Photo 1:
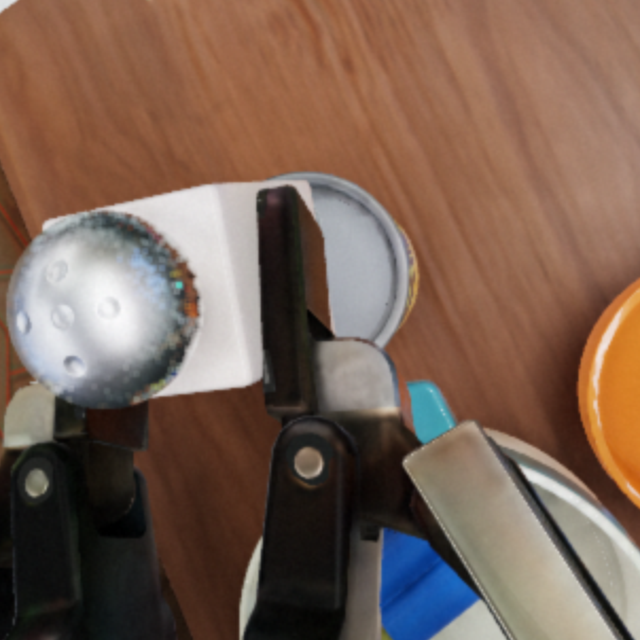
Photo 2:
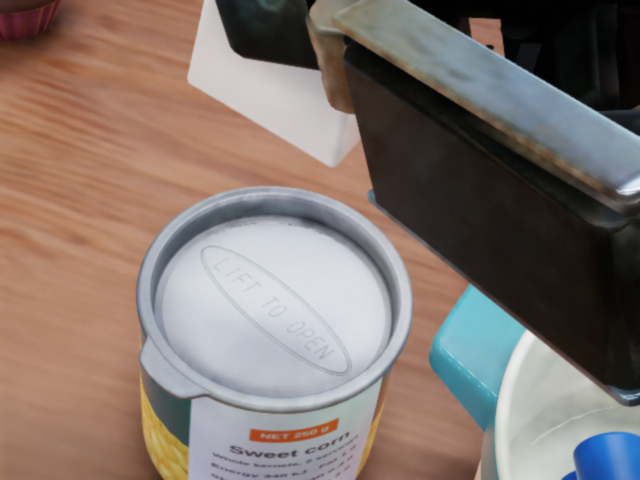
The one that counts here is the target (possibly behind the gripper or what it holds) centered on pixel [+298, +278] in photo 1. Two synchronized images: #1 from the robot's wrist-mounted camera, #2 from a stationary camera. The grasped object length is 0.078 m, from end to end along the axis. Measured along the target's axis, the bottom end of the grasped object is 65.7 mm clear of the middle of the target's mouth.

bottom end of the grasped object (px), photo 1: (246, 274)
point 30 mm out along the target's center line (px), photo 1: (272, 280)
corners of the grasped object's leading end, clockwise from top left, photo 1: (159, 211), (309, 179), (338, 342), (187, 362)
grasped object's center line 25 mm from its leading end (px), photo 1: (209, 283)
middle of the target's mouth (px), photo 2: (276, 289)
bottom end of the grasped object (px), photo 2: (306, 78)
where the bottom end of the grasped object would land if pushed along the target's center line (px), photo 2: (282, 277)
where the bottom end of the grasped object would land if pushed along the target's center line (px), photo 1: (310, 273)

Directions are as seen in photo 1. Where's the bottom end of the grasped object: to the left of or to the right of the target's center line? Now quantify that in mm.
3.7 mm right

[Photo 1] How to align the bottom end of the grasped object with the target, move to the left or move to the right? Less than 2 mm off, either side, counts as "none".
left

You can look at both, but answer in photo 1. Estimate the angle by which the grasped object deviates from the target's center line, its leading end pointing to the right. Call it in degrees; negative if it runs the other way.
-1

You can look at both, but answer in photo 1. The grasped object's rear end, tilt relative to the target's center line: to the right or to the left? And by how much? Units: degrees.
1° right

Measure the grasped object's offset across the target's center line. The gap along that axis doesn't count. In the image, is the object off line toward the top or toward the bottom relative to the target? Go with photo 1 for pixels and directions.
Toward the top

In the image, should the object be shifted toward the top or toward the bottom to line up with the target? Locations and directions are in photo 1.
Toward the bottom

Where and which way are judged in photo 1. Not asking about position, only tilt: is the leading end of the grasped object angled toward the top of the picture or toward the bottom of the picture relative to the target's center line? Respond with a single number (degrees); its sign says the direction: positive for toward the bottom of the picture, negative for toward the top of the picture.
-3

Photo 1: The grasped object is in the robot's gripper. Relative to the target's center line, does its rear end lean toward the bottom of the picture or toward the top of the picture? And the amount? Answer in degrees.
3° down

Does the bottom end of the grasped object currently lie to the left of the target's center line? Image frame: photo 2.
no

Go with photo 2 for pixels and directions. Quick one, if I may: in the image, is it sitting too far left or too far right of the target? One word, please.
right
